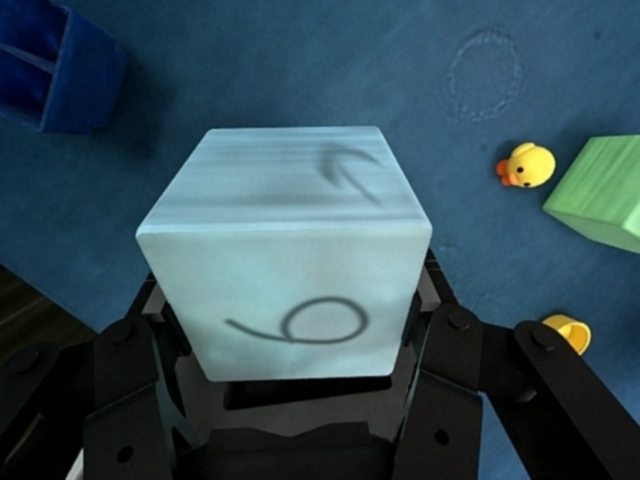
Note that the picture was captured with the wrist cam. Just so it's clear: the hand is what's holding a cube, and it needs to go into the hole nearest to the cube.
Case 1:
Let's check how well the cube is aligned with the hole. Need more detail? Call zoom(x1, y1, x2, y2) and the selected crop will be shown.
zoom(160, 110, 530, 480)
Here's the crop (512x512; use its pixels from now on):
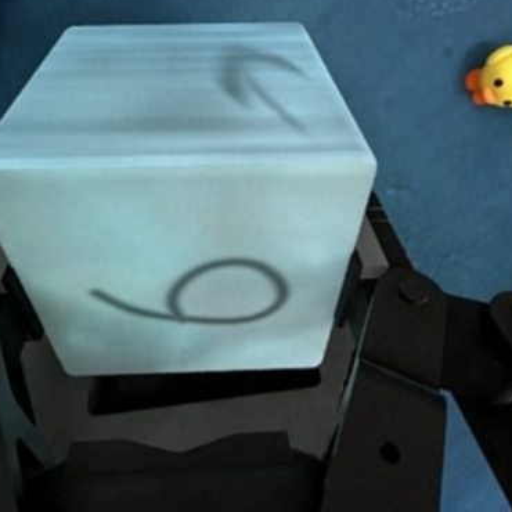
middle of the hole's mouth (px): [197, 289]
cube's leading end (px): [195, 270]
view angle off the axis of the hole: 25 degrees
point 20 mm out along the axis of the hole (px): [196, 261]
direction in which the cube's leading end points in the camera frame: [-0.01, 0.78, 0.63]
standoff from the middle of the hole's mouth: 13.2 mm
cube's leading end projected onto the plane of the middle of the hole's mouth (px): [196, 287]
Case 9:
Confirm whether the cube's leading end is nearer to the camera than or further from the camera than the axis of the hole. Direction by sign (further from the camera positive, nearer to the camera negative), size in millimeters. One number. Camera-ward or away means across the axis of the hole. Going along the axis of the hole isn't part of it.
0.5
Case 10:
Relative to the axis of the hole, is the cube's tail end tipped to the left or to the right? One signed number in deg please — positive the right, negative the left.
0
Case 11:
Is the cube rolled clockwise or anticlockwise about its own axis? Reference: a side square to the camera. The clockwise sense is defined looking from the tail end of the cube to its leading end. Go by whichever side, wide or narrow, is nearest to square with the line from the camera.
clockwise
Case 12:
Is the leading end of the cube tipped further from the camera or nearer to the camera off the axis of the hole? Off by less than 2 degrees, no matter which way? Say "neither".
nearer
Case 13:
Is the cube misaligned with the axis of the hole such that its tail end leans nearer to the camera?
no
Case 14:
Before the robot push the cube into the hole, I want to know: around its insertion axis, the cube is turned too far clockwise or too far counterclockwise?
Too far clockwise
